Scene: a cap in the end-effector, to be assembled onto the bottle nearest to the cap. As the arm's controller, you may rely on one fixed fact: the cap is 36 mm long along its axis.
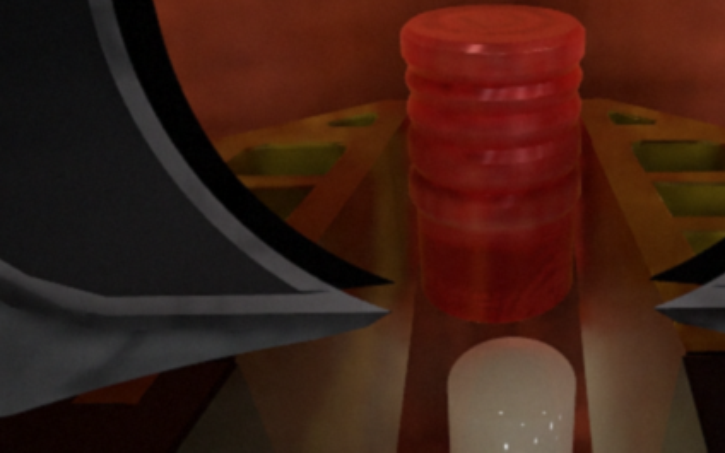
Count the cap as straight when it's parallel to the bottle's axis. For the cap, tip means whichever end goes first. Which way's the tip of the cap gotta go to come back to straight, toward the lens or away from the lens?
Away
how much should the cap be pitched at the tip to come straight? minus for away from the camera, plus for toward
-4°
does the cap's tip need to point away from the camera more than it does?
yes
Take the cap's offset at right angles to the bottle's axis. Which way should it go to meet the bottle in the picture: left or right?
Right
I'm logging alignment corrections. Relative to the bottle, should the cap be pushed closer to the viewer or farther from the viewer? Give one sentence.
It should be pushed closer to the viewer.
